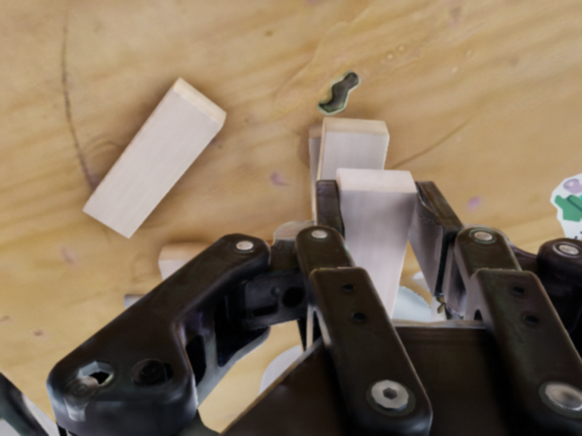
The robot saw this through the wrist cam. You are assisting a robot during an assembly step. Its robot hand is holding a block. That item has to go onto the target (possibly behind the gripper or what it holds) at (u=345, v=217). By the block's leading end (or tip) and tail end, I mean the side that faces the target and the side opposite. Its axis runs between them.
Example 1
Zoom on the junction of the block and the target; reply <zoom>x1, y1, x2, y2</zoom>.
<zoom>130, 106, 460, 436</zoom>
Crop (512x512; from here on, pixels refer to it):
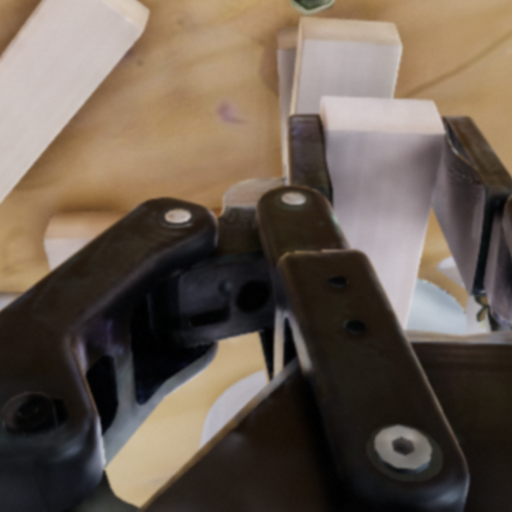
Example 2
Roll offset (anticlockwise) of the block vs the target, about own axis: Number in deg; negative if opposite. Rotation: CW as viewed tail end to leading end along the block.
1
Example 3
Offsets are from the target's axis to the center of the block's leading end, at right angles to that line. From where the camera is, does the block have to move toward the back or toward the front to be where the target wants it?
front
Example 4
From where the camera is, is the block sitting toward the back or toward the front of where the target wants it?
back
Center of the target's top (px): (333, 172)
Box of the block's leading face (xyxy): [295, 94, 434, 345]
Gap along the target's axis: 25.2 mm
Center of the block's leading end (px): (357, 234)
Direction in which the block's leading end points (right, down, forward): [0.01, -0.56, 0.83]
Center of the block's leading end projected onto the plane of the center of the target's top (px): (348, 176)
